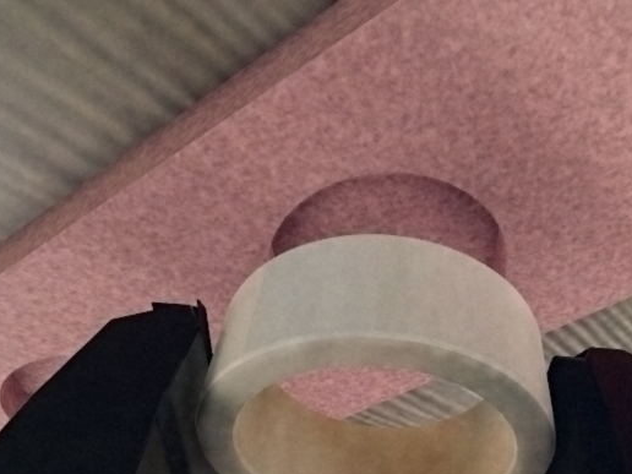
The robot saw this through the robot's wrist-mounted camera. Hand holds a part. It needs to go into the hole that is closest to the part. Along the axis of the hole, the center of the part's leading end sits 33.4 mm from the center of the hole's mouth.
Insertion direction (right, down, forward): [-0.10, -0.77, 0.63]
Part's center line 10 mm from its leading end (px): (379, 420)
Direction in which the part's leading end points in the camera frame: [0.02, -0.75, 0.66]
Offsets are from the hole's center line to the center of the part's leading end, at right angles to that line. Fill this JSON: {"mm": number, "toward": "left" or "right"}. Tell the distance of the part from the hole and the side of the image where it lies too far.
{"mm": 1.9, "toward": "left"}
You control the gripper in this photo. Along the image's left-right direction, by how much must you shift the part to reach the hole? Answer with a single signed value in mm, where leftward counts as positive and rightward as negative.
-1.9 mm
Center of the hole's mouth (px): (389, 275)
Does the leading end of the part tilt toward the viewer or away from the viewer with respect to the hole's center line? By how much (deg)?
2° away
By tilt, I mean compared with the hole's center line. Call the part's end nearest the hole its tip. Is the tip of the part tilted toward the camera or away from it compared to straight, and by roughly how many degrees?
Away from the camera, 2°
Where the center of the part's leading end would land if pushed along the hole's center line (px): (372, 199)
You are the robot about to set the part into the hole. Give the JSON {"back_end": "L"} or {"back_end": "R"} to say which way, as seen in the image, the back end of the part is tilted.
{"back_end": "L"}
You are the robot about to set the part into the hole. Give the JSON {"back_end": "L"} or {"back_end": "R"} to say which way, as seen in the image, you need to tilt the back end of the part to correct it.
{"back_end": "R"}
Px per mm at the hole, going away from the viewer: 3.9
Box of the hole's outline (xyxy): [267, 173, 506, 350]
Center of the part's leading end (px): (384, 356)
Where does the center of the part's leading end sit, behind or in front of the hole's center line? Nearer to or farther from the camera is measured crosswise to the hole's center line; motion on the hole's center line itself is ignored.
In front
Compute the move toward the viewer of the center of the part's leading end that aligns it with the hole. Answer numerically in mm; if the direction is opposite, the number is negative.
-17.4
